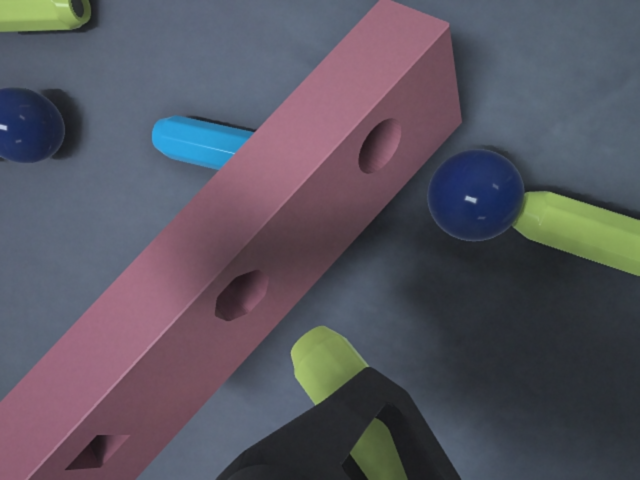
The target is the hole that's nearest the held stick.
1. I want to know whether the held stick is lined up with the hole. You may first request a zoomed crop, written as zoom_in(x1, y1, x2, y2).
zoom_in(180, 200, 460, 480)
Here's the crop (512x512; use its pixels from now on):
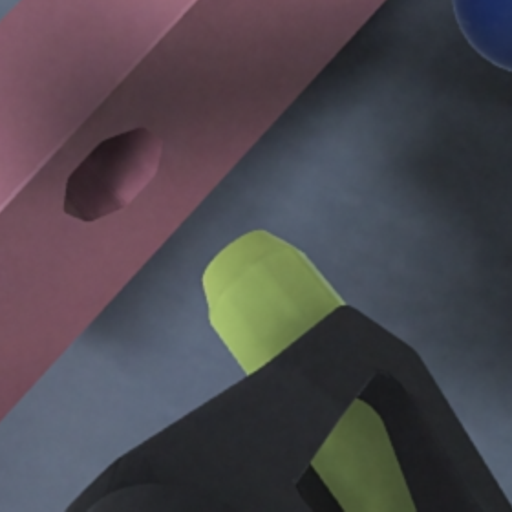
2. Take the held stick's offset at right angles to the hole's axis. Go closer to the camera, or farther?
Closer.
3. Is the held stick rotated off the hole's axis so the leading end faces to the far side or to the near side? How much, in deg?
3 degrees to the near side
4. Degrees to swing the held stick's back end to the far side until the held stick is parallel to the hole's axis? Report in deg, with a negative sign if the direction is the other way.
-3
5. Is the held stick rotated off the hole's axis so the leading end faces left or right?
right
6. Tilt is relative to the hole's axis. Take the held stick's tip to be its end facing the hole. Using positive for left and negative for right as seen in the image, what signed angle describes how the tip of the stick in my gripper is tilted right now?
-5°
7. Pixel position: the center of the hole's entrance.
[114, 175]
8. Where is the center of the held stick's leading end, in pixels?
[234, 257]
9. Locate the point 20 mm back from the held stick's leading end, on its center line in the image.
[308, 352]
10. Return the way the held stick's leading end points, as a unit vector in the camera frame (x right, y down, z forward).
[-0.59, -0.64, 0.49]
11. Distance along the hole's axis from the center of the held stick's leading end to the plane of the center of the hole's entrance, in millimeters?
20.0 mm
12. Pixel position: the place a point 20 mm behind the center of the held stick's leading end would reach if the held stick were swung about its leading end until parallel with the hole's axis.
[315, 343]
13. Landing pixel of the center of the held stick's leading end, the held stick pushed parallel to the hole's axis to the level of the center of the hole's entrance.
[165, 182]
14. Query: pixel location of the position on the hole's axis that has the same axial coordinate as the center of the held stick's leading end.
[186, 256]
